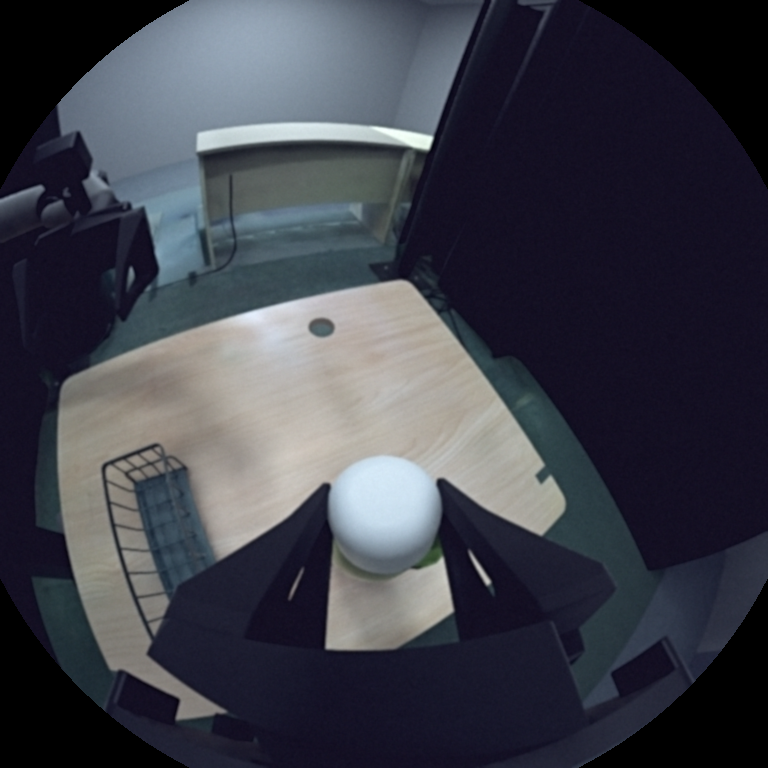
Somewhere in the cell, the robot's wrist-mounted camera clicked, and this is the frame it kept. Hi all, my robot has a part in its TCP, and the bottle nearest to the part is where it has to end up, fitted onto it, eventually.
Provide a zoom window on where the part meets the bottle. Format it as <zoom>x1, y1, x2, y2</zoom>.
<zoom>220, 420, 460, 660</zoom>
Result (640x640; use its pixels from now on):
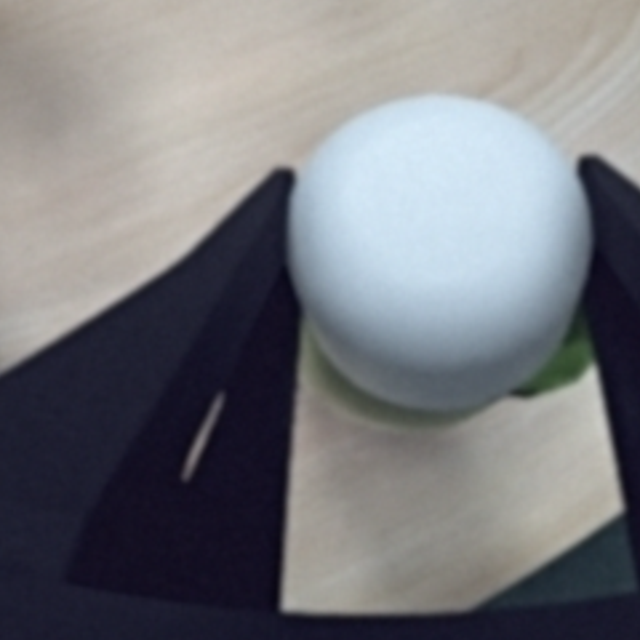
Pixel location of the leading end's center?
[439, 284]
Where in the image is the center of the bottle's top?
[523, 295]
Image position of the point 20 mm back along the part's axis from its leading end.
[439, 227]
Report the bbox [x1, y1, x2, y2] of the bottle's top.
[417, 194, 618, 398]
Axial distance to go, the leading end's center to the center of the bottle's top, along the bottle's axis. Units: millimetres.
8.4 mm
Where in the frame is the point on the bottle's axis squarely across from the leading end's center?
[539, 291]
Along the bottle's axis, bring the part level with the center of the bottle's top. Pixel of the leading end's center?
[428, 289]
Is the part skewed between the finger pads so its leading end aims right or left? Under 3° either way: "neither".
neither
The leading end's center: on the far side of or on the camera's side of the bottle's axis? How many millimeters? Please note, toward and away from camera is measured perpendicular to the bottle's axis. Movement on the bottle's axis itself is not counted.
15.9 mm to the camera's side
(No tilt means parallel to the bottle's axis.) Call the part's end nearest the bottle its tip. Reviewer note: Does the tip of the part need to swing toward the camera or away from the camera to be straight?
The tip needs to swing 7° toward the camera.
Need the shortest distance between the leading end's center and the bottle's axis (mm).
17.1
